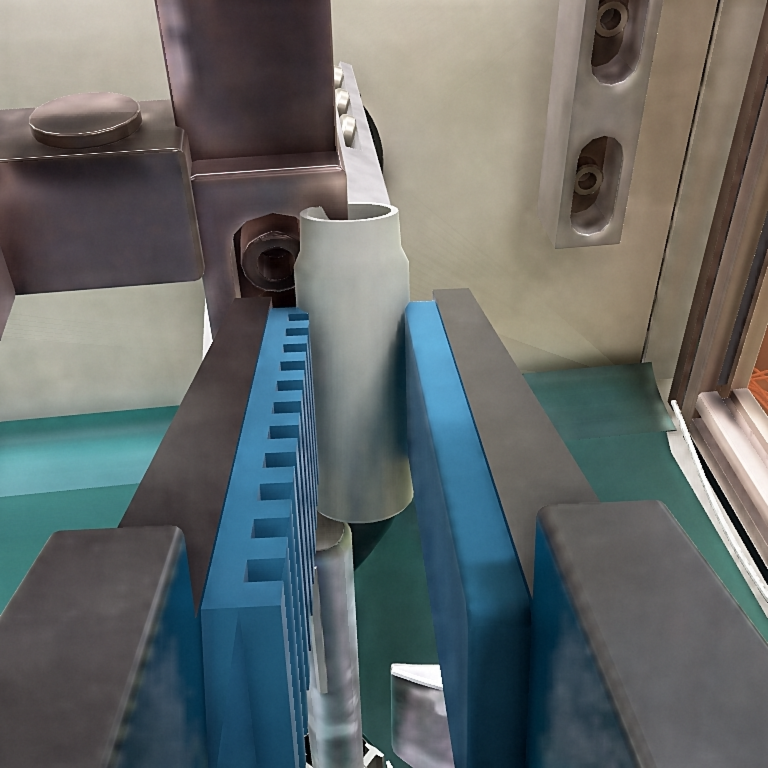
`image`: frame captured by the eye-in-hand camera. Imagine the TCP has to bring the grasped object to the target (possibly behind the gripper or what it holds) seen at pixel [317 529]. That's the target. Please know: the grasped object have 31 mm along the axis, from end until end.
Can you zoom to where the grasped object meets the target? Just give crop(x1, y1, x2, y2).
crop(110, 170, 550, 610)
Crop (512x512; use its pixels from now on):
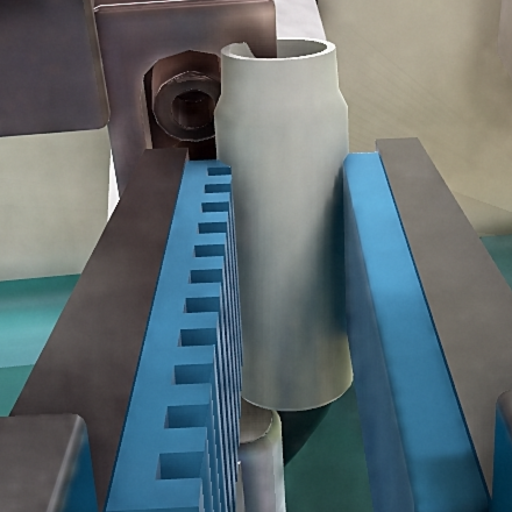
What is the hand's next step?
Tilt the grasped object's back end 17° towards the camera, pivoting on its lower end. Move the grasped object 5.0 mm left. Then push it straight on.
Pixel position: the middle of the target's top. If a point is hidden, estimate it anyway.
(241, 418)
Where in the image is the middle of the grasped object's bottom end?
(293, 382)
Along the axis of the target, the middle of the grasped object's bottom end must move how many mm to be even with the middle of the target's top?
4.2 mm
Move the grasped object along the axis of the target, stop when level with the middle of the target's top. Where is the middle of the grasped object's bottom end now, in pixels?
(294, 412)
